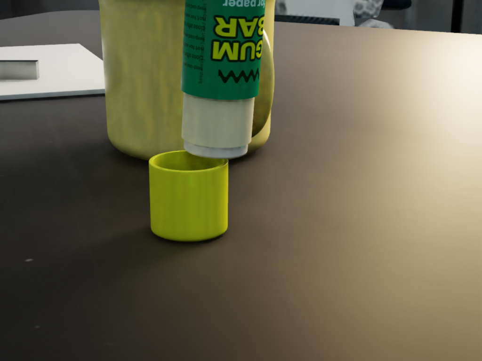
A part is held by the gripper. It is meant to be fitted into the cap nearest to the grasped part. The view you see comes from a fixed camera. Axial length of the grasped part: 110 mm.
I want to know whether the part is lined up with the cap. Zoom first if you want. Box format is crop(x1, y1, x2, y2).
crop(140, 0, 360, 220)
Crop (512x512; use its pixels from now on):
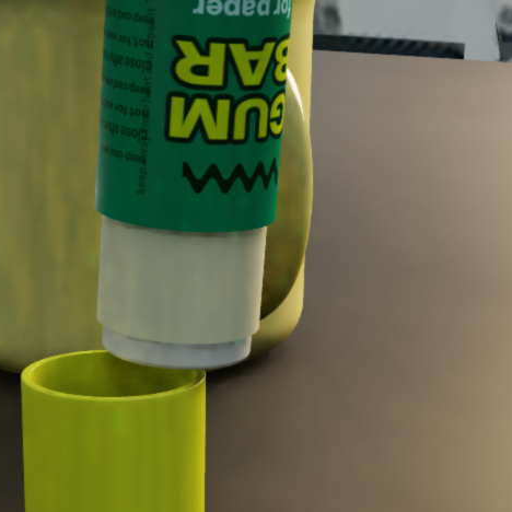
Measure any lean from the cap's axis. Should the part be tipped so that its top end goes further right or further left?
left
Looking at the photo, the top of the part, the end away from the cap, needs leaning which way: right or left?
left
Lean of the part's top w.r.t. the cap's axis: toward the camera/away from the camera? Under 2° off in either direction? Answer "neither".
neither
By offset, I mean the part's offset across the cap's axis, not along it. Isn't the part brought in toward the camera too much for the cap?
No
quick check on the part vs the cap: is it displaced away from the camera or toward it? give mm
away from the camera, 3 mm
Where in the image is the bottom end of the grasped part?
[176, 349]
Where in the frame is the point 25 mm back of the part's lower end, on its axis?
[185, 203]
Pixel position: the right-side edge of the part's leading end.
[249, 354]
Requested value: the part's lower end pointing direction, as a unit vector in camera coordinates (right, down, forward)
[-0.07, 0.95, 0.31]
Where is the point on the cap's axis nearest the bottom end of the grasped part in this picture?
[113, 354]
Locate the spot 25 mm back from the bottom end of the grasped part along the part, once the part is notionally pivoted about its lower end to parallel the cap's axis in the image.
[175, 202]
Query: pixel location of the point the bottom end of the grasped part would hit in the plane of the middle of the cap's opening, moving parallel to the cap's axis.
[176, 368]
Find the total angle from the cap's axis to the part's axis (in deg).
4
